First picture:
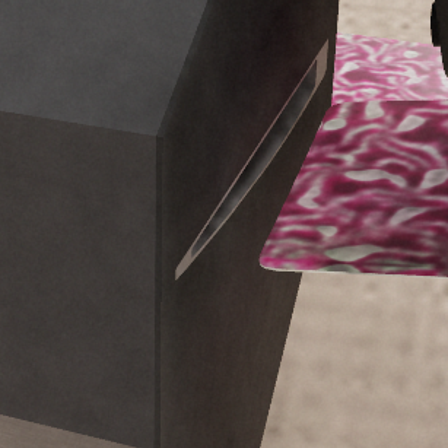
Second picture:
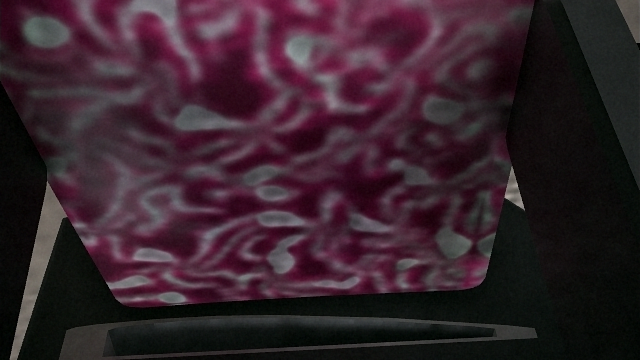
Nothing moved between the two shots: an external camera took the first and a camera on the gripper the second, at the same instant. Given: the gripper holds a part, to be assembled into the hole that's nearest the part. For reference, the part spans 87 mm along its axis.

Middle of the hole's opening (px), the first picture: (259, 162)
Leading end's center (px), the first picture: (295, 179)
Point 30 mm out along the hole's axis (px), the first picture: (447, 193)
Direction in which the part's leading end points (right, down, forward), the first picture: [-0.92, -0.07, 0.38]
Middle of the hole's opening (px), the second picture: (303, 330)
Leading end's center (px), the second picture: (301, 297)
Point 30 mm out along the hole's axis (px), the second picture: (305, 203)
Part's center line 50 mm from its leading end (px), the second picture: (265, 58)
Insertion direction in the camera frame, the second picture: [-0.03, 0.72, 0.69]
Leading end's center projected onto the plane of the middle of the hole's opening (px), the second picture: (300, 319)
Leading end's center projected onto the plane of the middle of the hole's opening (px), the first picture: (259, 173)

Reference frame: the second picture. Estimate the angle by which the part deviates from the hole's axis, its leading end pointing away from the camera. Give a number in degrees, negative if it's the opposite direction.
6.5

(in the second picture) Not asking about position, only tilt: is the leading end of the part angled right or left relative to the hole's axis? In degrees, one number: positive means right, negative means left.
4.7

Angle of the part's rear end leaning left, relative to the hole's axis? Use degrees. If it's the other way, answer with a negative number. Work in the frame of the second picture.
4.7

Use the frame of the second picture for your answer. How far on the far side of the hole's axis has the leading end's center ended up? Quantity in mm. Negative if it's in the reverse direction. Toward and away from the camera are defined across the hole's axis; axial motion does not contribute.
2.2
